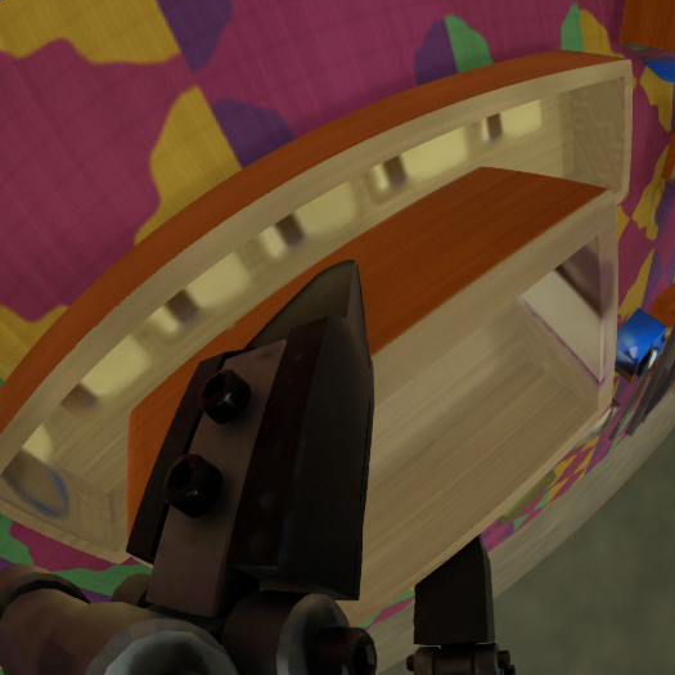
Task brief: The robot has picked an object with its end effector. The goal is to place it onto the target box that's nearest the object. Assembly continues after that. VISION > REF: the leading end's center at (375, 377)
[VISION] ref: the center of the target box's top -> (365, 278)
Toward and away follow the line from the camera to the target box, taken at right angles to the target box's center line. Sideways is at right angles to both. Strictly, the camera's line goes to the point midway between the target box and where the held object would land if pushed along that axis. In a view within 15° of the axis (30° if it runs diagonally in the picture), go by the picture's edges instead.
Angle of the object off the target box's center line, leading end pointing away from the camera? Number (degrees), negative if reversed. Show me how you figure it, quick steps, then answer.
If it were straight, the object would be seen about 50° from end-on
It's seen about 42° from end-on
Its rear end leans 50 - 42 = 8° nearer to the camera, so its leading end points further from the camera
Final answer: 8
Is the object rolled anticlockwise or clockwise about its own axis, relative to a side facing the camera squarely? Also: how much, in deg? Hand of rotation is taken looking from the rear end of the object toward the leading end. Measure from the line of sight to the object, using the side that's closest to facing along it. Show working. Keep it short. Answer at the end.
Across its leading end, its midline runs from (225, 493) to (513, 273)
Square to the camera, that would run from (245, 505) to (506, 252)
So it's rolled about 9° clockwise
Final answer: 9° clockwise
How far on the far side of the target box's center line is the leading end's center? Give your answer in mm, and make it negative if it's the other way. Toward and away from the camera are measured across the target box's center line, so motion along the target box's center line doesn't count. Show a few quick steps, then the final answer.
Leading end at (375, 377), target box at (365, 278)
Gap along the axis ≈ 22.7 mm
Pushed straight on, it lands at (339, 335)
Its miss has a component of 23.1 px further from the camera
Scale that way ≈ 2.49 px/mm
Offset = 23.1 / 2.49 = 9.3 mm
Final answer: 9.3
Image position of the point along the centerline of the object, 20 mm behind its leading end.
(413, 417)
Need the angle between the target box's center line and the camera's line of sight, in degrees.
38
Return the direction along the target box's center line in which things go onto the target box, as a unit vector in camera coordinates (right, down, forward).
[-0.55, -0.58, 0.60]
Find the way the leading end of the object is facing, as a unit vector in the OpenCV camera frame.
[-0.53, -0.48, 0.70]
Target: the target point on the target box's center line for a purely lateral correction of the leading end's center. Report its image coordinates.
(406, 313)
